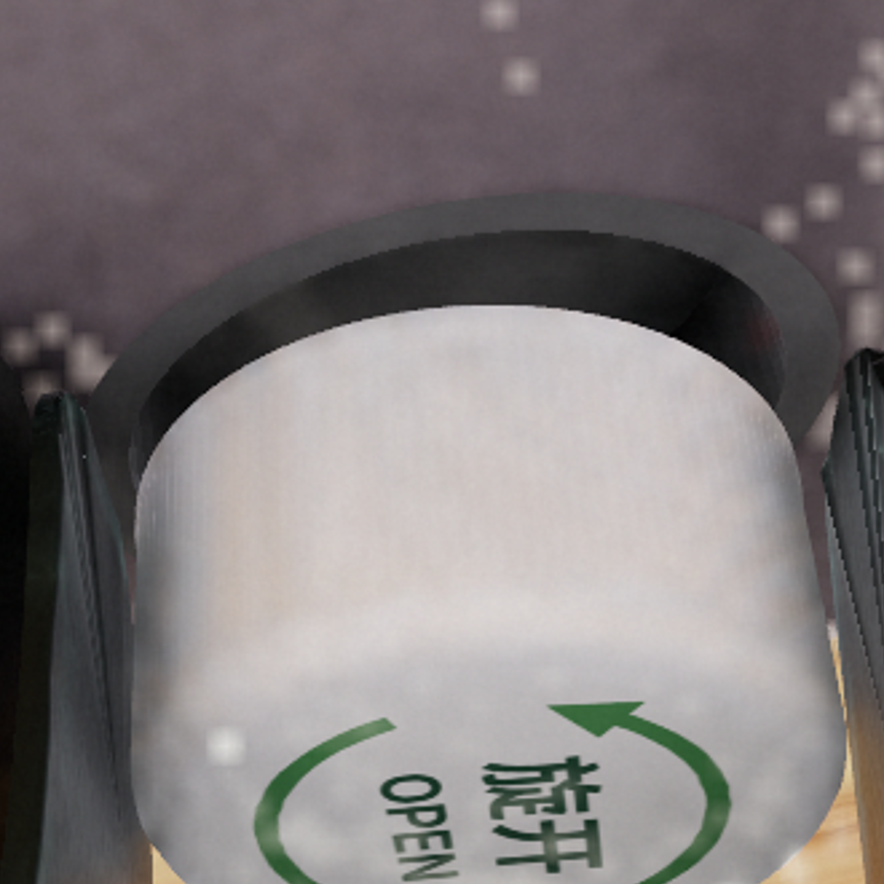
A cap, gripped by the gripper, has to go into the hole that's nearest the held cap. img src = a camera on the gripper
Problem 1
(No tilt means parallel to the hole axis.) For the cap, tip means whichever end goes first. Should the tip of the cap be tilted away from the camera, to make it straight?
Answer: No
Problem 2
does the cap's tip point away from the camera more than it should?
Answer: yes
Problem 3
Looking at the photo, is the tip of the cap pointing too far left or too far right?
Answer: It's pointing too far right.
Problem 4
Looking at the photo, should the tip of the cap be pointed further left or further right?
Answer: It should be pointed further left.
